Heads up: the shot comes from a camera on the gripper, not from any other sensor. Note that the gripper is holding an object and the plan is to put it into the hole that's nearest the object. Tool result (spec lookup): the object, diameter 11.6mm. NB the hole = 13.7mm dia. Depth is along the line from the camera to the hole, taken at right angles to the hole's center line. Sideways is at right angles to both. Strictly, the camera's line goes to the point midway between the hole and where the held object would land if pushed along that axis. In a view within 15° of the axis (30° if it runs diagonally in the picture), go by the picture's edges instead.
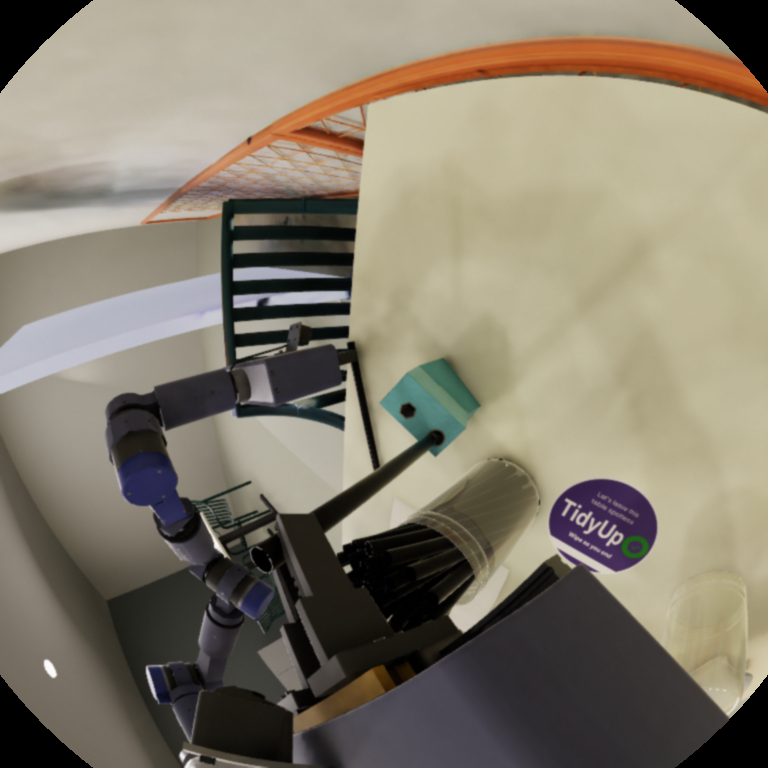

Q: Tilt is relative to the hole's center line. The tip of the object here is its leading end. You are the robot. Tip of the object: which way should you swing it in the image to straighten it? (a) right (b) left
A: b
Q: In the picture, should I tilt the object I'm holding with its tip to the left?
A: Yes
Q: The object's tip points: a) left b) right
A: b
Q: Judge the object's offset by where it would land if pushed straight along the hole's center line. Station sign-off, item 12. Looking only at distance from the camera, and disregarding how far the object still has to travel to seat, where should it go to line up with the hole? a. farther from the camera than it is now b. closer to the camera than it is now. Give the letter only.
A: b
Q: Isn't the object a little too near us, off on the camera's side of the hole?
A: No
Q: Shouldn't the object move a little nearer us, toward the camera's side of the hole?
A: Yes
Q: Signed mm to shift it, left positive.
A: -3.8 mm
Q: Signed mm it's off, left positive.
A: 3.8 mm
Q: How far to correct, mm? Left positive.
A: -3.8 mm
